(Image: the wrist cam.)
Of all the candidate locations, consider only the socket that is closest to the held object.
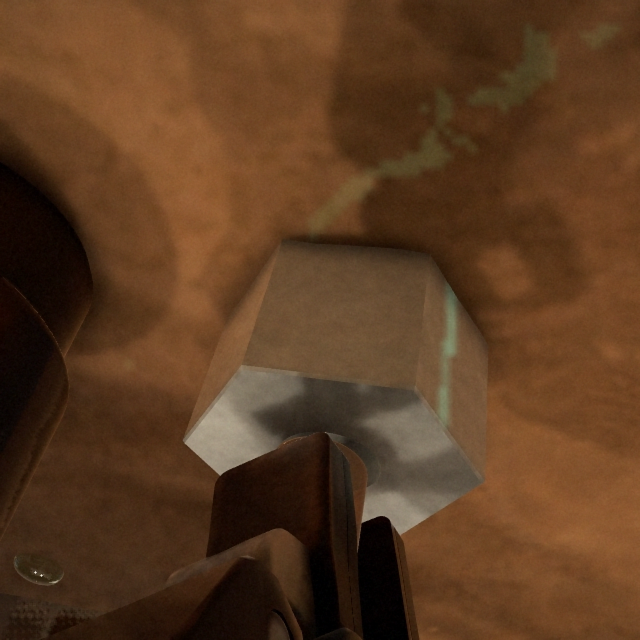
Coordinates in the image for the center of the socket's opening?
[328, 462]
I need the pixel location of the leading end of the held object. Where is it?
[319, 466]
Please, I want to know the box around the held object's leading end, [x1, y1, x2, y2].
[272, 433, 368, 496]
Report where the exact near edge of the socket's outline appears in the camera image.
[335, 433]
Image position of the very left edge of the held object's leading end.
[272, 455]
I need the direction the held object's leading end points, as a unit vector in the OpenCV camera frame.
[0.18, -0.63, 0.75]
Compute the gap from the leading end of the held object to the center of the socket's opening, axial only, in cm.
0.23
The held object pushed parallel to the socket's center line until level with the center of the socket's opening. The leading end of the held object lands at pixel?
[322, 456]
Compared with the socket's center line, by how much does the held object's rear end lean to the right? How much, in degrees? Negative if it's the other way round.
-1.1
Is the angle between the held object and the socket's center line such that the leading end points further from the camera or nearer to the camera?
Further
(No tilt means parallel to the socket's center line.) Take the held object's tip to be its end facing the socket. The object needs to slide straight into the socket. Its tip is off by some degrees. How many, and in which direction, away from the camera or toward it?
5.9 degrees, away from the camera.
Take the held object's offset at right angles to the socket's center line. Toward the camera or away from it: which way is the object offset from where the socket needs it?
Toward
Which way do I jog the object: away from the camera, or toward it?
away
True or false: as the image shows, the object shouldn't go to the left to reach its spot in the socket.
True
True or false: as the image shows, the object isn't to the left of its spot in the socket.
False
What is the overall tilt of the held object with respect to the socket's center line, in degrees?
6.0
